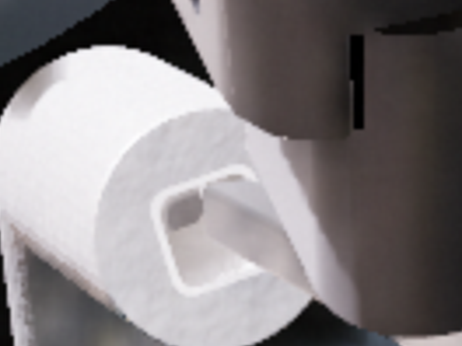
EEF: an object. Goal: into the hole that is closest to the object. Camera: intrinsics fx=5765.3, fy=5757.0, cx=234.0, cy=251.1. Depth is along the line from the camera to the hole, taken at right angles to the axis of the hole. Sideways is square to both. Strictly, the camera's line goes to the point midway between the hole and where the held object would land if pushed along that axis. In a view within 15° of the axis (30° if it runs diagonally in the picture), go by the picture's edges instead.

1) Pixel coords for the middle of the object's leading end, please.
[230, 209]
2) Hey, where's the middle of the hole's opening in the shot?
[214, 230]
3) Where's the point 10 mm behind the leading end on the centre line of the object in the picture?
[253, 221]
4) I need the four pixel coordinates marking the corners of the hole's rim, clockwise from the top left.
[154, 201], [245, 168], [274, 259], [183, 292]
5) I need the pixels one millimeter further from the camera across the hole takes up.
9.5
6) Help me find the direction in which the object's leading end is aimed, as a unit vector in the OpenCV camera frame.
[-0.23, -0.13, 0.97]
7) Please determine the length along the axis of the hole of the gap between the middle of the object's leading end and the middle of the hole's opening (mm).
11.5
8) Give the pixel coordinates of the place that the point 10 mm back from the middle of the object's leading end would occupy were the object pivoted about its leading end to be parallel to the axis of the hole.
[254, 224]
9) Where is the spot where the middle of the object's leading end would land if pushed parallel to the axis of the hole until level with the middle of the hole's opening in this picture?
[203, 193]
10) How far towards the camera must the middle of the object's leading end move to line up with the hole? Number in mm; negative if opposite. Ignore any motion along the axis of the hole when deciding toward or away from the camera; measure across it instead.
-3.1
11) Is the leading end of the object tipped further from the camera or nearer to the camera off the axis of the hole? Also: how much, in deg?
1° further
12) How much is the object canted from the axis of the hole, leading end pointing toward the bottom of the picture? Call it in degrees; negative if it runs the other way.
+1
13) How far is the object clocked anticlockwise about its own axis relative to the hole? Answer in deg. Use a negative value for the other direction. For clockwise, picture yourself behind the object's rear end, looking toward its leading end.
-12
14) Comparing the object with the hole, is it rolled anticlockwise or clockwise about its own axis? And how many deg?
12° clockwise
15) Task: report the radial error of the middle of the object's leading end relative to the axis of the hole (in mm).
4.0
